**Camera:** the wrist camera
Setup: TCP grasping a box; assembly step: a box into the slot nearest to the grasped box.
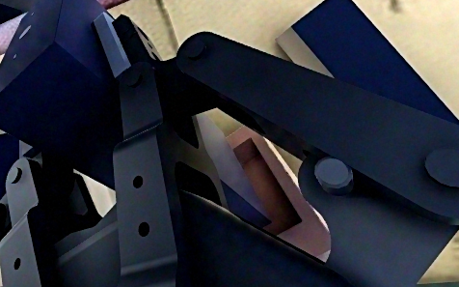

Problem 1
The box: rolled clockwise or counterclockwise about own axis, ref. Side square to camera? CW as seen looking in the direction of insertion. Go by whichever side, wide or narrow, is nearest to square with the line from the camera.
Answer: Clockwise
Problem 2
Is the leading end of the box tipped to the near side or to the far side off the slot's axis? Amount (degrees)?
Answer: 15° to the far side
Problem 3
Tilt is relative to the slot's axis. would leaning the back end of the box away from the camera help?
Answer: yes
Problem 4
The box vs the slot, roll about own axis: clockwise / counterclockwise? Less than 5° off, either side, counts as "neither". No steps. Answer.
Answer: neither
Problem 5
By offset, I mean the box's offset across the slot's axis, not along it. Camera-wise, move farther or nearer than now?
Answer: Nearer
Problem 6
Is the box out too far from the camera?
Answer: Yes
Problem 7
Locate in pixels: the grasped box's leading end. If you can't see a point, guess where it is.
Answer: (222, 182)
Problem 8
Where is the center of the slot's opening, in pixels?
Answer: (246, 186)
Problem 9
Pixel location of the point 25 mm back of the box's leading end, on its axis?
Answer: (204, 167)
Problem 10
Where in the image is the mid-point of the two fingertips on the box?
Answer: (81, 71)
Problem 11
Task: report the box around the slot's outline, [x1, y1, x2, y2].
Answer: [210, 137, 302, 255]
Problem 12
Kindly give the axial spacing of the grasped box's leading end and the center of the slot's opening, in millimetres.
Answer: 10.4
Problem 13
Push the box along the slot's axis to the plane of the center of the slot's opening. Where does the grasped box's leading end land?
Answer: (230, 191)
